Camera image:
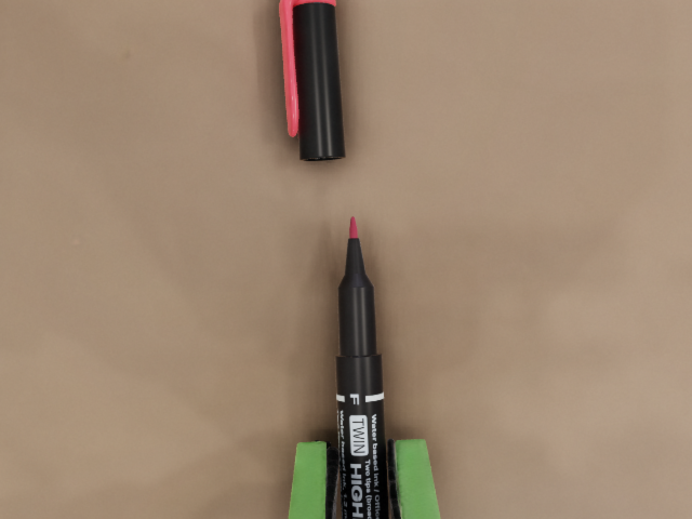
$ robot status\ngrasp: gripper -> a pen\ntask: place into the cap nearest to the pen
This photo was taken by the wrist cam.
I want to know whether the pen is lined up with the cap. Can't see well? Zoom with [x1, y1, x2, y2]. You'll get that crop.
[220, 80, 450, 310]
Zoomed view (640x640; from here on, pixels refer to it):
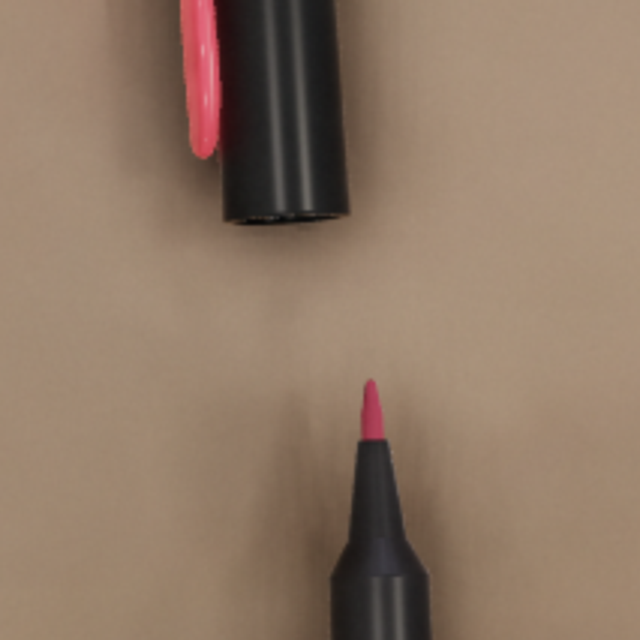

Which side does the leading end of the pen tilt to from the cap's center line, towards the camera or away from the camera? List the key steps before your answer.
If it were straight, the pen would be seen about 91° from end-on
It's seen about 85° from end-on
Its tail end leans 91 - 85 = 6° towards the camera, so its leading end points away from the camera
Answer: away

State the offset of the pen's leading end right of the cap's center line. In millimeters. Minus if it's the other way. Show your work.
Leading end at x=370, y=378, cap at x=287, y=220
Gap along the axis ≈ 13.6 mm
Pushed straight in, it lands at x=360, y=213
Its miss has a component of 73.7 px right
Scale that way ≈ 12.07 px/mm
Offset = 73.7 / 12.07 = 6.1 mm
Answer: +6.1

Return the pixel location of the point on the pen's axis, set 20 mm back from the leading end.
x=380, y=621

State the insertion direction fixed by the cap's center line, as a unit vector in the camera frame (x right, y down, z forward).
[-0.06, -1.00, -0.07]

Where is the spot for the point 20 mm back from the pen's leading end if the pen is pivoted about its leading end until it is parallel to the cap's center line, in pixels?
x=384, y=618

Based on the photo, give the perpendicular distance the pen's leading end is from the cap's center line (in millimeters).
6.8 mm
